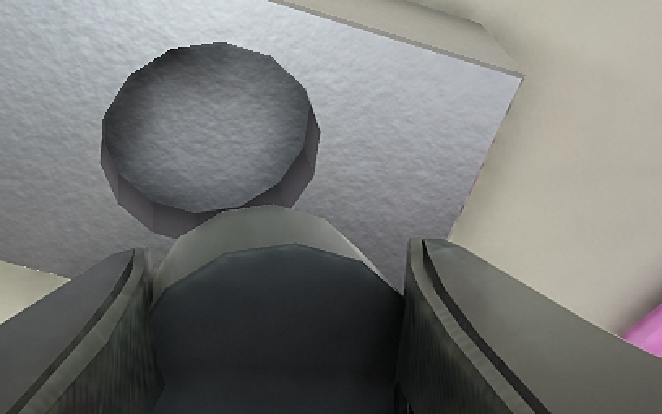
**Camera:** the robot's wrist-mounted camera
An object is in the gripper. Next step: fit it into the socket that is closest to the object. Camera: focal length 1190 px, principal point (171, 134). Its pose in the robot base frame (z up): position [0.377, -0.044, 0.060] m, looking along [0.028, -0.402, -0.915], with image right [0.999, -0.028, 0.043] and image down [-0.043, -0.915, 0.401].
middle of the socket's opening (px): (210, 147)
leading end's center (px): (258, 300)
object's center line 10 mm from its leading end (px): (273, 367)
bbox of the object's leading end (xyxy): [147, 197, 369, 395]
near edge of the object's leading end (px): (239, 199)
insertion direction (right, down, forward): [-0.04, -0.40, 0.92]
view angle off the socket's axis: 25°
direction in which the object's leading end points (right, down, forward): [-0.04, -0.38, 0.92]
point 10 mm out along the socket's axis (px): (217, 192)
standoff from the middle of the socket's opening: 22.2 mm
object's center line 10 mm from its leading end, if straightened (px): (273, 369)
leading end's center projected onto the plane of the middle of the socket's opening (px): (234, 183)
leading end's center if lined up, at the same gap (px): (229, 258)

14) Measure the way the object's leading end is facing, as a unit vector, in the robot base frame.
[0.00, -0.02, -1.00]

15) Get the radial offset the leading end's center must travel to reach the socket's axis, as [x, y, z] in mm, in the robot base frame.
[-2.4, 4.1, 0.0]

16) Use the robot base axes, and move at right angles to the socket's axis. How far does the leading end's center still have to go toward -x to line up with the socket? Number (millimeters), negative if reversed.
2.4

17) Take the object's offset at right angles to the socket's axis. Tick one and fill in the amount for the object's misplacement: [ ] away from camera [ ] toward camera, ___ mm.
Away from camera, 4.4 mm

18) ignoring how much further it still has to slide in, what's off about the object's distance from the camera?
it's too far
